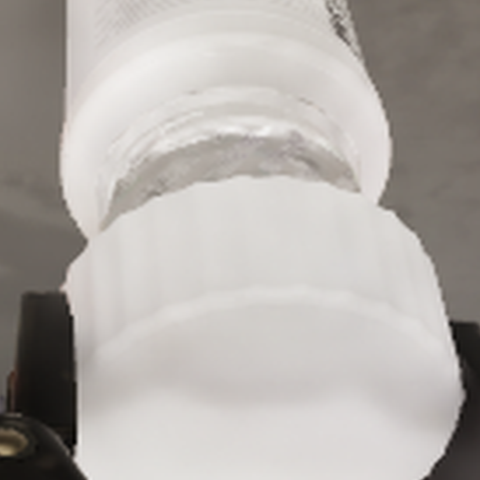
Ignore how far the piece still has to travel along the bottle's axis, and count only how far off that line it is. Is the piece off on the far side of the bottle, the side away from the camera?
No
